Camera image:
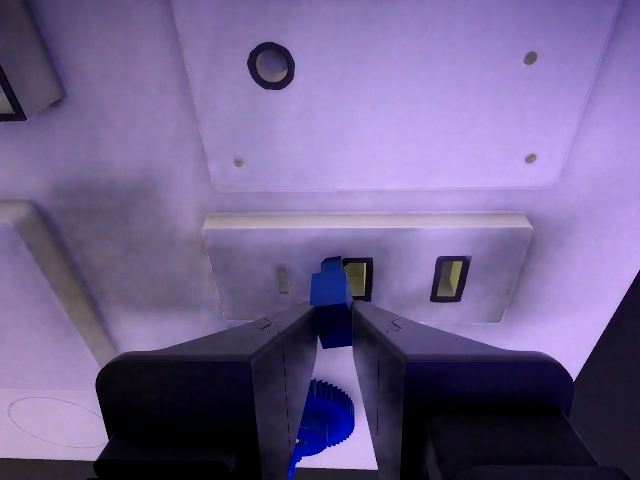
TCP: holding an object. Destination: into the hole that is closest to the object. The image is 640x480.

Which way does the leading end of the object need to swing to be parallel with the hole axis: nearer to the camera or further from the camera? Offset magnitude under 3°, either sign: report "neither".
neither
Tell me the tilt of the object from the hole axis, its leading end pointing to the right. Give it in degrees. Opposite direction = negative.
-0.8
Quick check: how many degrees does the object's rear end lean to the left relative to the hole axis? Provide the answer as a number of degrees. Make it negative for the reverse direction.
-0.8
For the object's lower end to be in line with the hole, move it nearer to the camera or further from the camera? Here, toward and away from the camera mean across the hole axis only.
Further
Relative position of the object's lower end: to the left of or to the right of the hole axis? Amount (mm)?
Left, 6.9 mm
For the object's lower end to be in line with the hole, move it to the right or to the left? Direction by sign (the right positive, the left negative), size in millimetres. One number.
6.9
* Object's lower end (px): (334, 273)
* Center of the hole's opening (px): (352, 280)
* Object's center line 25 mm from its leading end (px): (334, 323)
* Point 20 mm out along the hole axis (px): (353, 320)
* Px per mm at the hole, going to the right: 2.6
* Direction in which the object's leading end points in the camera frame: [0.03, -0.59, 0.80]
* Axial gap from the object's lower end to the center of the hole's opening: 1.0 mm
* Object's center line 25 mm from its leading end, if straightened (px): (333, 324)
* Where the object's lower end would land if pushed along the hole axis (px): (334, 272)
